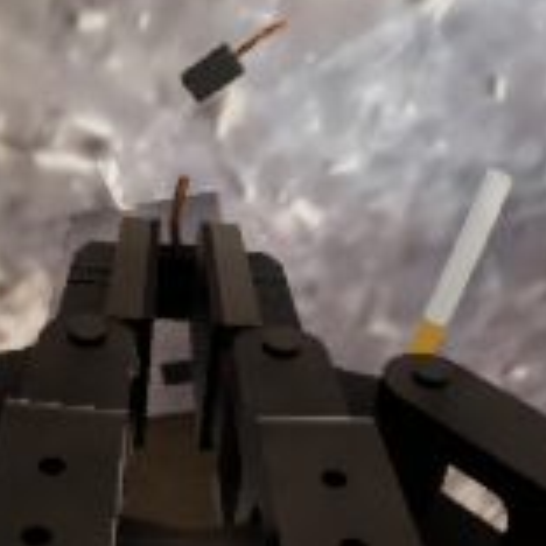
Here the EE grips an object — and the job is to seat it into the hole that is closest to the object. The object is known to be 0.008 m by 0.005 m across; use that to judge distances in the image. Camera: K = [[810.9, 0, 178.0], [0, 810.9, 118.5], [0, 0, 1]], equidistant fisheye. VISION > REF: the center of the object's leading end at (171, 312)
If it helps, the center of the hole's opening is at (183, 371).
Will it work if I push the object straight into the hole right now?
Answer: No. Swing the object's rear end 15° left and 5° away from the camera, pivoting on its leading end. Move the object 3 mm towards the camera. Then slide it straight in.
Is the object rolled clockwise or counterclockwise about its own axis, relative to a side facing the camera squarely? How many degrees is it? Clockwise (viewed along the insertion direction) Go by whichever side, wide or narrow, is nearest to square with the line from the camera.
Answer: Unclear from this view: somewhere between 18° clockwise and 13° counterclockwise. I'd look again from closer, or from another side.
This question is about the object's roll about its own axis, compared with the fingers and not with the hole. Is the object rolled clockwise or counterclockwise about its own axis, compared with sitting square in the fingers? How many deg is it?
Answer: Unclear from this view: probably between 26° clockwise and 5° counterclockwise. I'd look again from closer, or from another side.
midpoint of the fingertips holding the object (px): (175, 287)
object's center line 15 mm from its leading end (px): (177, 246)
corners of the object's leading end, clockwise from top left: (150, 302), (192, 305), (193, 322), (149, 319)
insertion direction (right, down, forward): [0.19, 0.91, 0.38]
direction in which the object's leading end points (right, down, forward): [-0.08, 0.90, 0.43]
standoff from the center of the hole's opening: 12 mm
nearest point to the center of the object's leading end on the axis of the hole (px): (171, 322)
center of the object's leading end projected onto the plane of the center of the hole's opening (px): (183, 361)
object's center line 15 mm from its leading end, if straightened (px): (154, 245)
